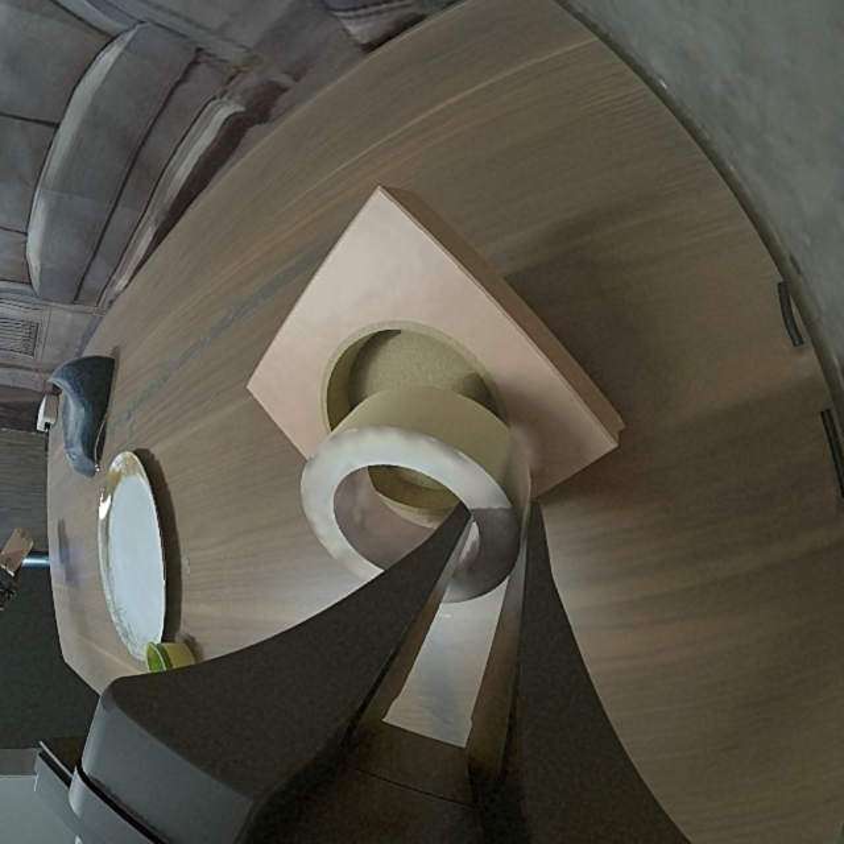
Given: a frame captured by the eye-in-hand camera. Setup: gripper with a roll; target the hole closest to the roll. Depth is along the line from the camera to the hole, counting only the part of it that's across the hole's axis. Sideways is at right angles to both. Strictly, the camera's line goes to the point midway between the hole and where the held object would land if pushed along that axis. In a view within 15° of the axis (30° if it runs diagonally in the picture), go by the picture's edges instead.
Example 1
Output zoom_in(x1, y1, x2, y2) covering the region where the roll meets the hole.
zoom_in(270, 290, 770, 790)
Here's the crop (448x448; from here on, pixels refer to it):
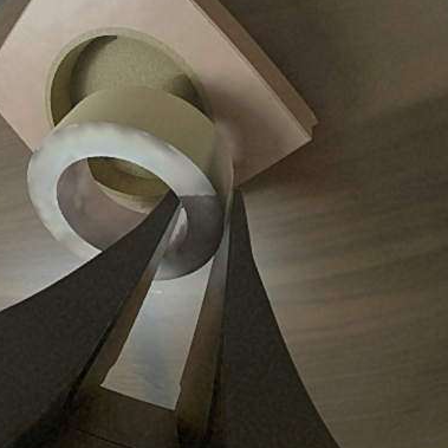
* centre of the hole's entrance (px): (121, 122)
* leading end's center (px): (142, 169)
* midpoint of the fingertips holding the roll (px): (209, 184)
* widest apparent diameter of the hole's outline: 175 px
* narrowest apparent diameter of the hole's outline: 141 px
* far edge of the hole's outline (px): (80, 168)
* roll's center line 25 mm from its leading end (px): (120, 211)
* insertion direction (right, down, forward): [0.42, -0.39, 0.82]
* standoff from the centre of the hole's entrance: 0.0146 m
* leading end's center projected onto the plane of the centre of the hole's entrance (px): (156, 151)
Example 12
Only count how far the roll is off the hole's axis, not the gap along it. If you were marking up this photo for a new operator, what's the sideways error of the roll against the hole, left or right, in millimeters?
Right, 19.0 mm
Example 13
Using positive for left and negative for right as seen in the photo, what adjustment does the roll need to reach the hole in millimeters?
+19.0 mm
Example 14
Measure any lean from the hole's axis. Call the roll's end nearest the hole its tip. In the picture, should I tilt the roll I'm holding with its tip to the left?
No
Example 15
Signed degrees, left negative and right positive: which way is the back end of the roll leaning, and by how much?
+8°
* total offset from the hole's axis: 0.0191 m
